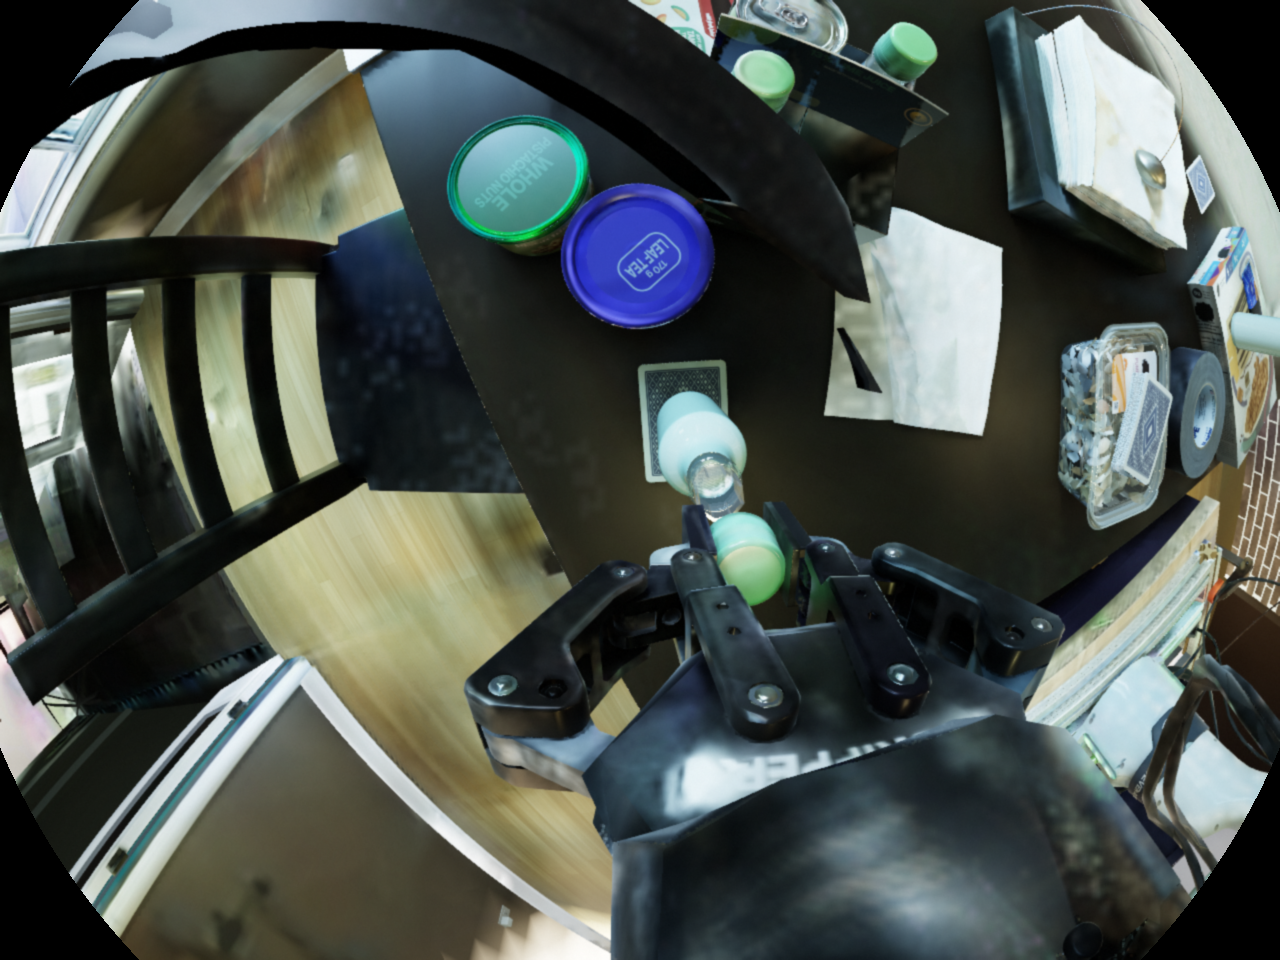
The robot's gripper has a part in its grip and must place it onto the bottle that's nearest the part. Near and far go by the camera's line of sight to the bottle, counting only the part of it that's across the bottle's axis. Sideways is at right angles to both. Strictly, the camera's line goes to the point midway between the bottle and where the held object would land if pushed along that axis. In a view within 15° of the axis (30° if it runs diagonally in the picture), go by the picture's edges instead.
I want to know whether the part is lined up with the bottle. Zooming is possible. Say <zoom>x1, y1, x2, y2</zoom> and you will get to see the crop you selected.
<zoom>680, 470, 830, 620</zoom>
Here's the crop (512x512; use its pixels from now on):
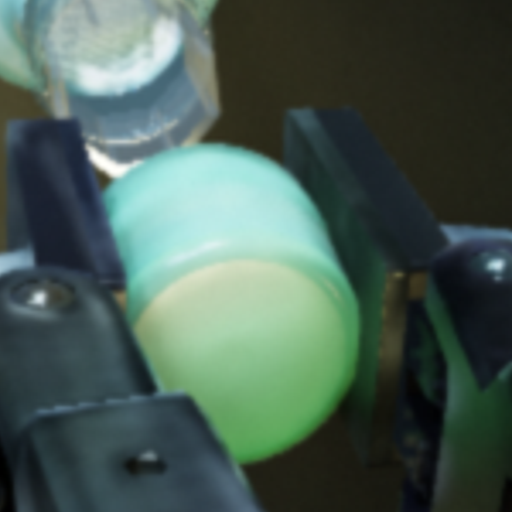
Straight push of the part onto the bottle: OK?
No. Move the part 6.2 mm nearer to the camera. Then push it straight on.
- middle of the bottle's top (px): [136, 96]
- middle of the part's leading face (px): [197, 259]
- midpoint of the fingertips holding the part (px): [178, 202]
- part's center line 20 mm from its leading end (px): [234, 358]
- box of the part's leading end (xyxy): [72, 142, 320, 368]
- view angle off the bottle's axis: 21.4°
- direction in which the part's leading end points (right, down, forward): [0.02, -0.32, 0.95]
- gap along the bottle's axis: 32.5 mm
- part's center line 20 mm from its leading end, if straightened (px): [234, 354]
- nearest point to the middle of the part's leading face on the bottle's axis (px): [180, 206]
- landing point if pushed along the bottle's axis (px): [152, 142]
